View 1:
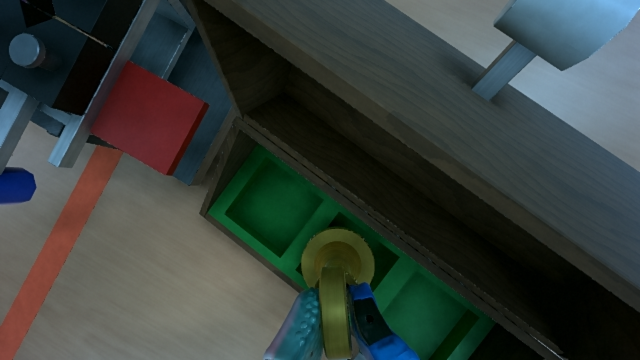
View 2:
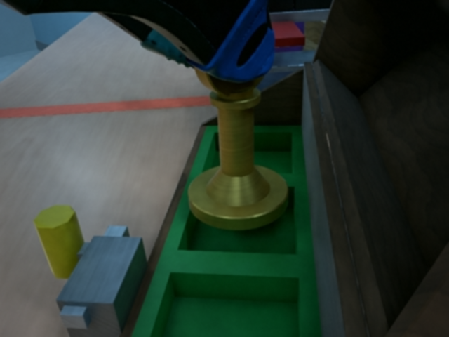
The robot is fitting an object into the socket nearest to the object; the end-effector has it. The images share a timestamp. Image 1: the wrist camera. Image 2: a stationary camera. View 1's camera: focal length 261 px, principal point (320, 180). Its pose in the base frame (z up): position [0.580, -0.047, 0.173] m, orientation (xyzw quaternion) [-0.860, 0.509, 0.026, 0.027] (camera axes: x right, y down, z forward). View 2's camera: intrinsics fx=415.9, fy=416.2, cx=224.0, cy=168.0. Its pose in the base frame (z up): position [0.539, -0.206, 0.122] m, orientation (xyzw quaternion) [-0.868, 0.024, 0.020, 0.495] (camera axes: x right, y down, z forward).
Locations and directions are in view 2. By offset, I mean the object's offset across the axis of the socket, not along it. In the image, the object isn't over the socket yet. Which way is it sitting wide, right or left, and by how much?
Left, 1.0 mm
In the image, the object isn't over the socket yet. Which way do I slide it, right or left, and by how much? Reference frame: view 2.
Right, 1.0 mm
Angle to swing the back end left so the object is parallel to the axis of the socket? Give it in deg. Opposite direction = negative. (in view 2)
+1
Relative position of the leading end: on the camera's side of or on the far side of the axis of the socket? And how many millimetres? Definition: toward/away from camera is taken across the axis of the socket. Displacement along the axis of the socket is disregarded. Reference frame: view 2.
Far side, 5.4 mm
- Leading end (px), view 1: (337, 262)
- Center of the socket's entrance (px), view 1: (346, 263)
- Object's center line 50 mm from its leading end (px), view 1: (336, 298)
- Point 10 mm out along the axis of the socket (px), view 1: (347, 269)
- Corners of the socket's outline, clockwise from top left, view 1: (339, 210), (400, 257), (354, 317), (294, 270)
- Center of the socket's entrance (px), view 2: (241, 215)
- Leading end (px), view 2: (238, 200)
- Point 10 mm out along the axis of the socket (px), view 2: (240, 194)
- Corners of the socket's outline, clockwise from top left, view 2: (197, 184), (295, 186), (298, 254), (176, 250)
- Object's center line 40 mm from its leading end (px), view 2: (235, 107)
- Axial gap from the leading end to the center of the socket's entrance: 3.7 mm
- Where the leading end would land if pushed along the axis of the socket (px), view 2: (238, 207)
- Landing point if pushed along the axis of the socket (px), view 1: (337, 260)
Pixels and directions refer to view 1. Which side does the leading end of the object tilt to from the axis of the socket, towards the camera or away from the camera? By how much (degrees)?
Away, 1°
